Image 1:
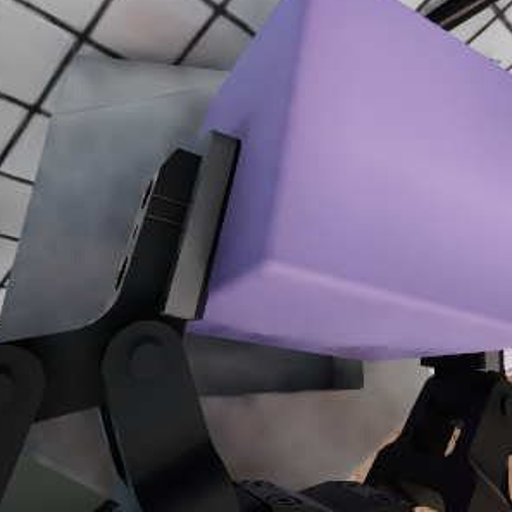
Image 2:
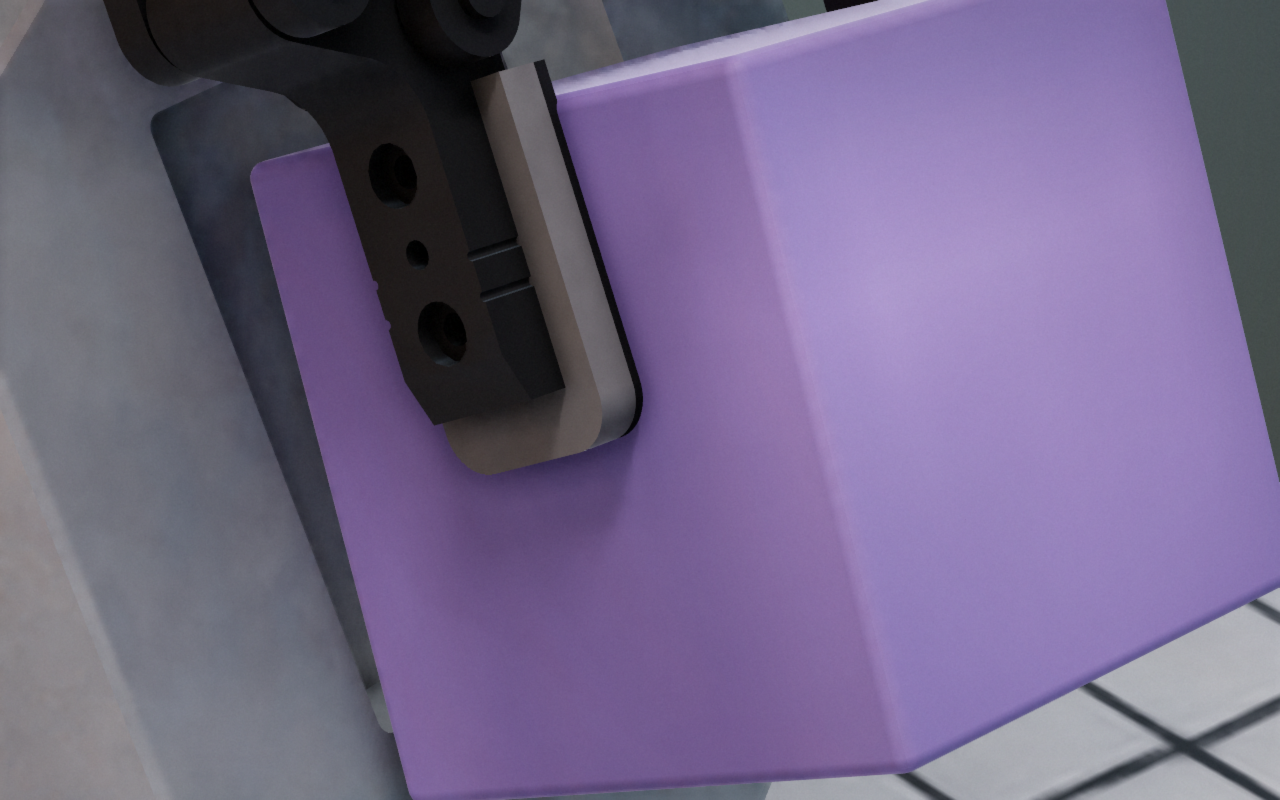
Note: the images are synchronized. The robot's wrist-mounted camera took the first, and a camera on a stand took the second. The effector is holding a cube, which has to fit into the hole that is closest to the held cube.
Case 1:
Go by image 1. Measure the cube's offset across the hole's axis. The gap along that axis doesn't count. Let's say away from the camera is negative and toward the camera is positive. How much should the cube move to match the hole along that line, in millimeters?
+8.7 mm
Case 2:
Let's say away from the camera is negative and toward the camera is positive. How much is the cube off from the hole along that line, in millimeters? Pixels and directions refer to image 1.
-8.7 mm
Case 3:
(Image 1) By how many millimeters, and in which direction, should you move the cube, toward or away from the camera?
8.7 mm toward the camera
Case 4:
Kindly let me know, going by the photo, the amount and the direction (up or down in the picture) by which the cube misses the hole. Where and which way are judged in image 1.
Up, 8.3 mm
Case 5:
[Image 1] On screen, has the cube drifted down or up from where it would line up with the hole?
Up
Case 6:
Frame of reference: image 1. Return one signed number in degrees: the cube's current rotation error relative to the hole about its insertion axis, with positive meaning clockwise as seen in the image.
7.9
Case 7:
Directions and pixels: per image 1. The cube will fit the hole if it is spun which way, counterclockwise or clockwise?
counterclockwise
